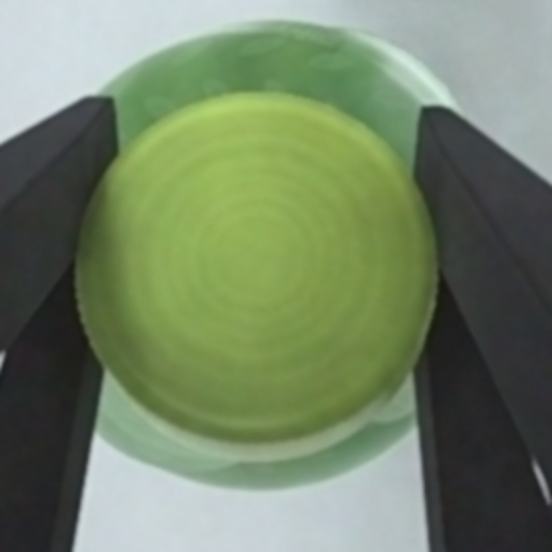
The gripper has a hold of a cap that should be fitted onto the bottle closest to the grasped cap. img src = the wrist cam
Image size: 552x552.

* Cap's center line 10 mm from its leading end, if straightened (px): (245, 313)

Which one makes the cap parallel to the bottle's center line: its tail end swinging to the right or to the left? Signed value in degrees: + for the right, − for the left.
-5

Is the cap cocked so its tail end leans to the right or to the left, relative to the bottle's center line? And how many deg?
Right, 5 deg
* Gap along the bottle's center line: 7.7 mm

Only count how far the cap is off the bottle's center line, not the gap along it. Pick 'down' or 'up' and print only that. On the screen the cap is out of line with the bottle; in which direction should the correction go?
down

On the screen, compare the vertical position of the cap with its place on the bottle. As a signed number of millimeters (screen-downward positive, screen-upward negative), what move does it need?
+7.0 mm

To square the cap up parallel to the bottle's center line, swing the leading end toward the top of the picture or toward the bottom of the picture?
Up

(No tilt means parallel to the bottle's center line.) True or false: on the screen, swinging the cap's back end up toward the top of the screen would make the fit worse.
True
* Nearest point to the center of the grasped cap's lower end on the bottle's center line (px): (166, 364)
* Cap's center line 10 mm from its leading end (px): (257, 261)
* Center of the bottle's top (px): (183, 344)
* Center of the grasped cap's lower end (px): (261, 289)
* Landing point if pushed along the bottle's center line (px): (271, 273)
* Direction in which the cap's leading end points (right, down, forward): [-0.02, 0.30, 0.95]
